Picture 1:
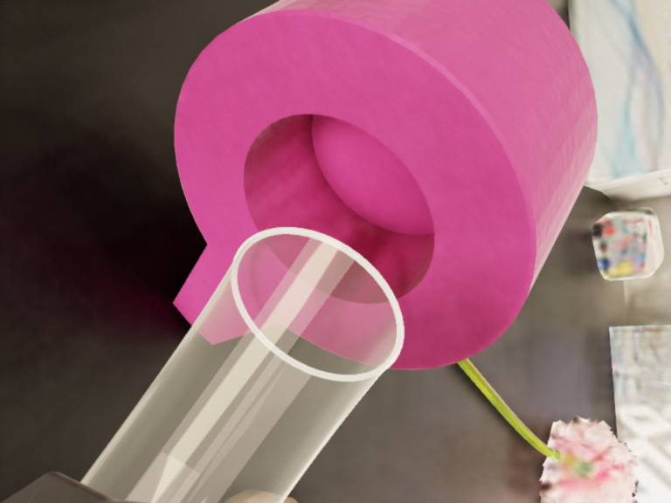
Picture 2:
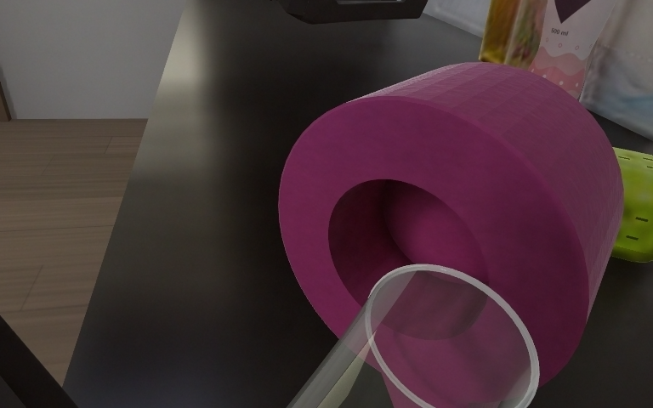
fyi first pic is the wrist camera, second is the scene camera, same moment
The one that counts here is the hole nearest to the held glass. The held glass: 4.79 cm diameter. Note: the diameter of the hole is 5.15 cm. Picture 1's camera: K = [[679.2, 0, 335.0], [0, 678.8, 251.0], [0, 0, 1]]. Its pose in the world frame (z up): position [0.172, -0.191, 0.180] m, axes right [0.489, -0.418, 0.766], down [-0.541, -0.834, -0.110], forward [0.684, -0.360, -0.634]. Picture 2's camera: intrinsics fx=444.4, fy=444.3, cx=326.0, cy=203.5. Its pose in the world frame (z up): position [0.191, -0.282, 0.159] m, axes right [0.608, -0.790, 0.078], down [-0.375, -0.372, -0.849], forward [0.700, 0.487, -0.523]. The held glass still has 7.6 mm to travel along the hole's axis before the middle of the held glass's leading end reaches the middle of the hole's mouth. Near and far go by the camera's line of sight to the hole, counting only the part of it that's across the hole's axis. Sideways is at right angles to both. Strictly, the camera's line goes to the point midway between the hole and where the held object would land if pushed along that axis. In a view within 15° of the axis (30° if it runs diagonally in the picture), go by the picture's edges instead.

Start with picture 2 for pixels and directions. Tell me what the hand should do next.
Swing the held glass's back end 5° away from the camera, pivoting on its leading end. Shift the held glass 23 mm left and 5 mm toward the camera. Then push it straight in.
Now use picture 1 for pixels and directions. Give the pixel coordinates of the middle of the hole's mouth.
[333, 215]
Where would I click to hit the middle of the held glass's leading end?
[315, 307]
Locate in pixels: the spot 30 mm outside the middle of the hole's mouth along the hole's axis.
[261, 289]
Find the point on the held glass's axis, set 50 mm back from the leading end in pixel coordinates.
[204, 460]
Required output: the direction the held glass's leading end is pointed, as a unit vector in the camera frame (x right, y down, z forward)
[0.42, -0.55, 0.72]
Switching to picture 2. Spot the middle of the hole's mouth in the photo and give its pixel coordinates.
[399, 263]
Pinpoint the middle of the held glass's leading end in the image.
[443, 344]
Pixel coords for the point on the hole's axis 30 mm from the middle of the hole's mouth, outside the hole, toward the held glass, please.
[337, 321]
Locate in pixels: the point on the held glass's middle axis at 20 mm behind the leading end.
[410, 391]
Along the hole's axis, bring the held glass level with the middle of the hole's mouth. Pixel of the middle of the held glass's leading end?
[454, 328]
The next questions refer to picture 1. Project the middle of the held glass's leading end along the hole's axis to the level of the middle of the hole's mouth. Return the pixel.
[330, 289]
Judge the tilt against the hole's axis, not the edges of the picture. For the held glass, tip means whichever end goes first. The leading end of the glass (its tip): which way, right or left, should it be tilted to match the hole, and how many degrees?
Right, 3°
